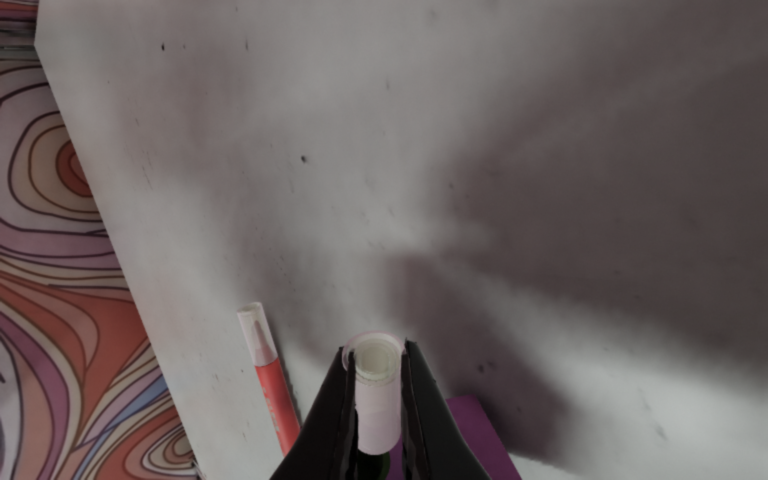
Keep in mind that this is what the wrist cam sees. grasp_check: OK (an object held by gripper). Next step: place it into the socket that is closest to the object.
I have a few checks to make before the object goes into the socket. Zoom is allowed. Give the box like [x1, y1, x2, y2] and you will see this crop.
[260, 220, 520, 480]
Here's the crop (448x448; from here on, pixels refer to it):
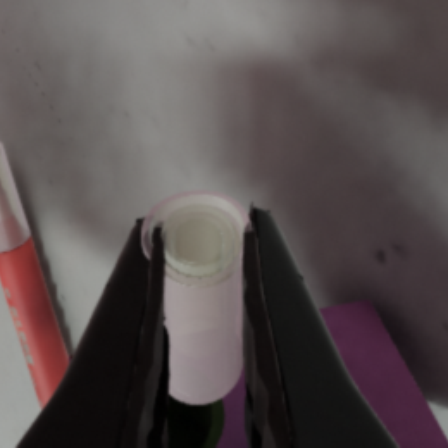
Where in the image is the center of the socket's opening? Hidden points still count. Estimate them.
[164, 415]
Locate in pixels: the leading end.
[198, 357]
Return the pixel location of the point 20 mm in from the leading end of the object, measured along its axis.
[198, 296]
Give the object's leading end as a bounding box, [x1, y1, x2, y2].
[153, 314, 243, 405]
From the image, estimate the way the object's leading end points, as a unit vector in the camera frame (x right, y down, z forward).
[-0.01, 0.77, 0.64]
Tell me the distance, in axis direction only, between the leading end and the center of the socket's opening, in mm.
8
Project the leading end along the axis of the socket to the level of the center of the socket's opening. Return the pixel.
[198, 389]
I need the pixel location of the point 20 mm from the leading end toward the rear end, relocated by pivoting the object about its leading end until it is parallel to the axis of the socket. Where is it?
[197, 268]
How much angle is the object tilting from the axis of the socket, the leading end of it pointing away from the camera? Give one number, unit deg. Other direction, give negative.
14.4
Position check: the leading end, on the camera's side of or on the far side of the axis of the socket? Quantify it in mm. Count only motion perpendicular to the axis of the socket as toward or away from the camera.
4 mm to the far side
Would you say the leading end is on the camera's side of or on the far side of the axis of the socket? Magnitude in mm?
4 mm to the far side
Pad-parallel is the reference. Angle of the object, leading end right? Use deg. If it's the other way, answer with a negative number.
-0.1
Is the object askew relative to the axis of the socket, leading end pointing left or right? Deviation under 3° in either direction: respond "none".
none
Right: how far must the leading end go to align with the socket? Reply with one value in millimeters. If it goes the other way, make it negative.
-6
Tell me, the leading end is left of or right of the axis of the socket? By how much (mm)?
6 mm right
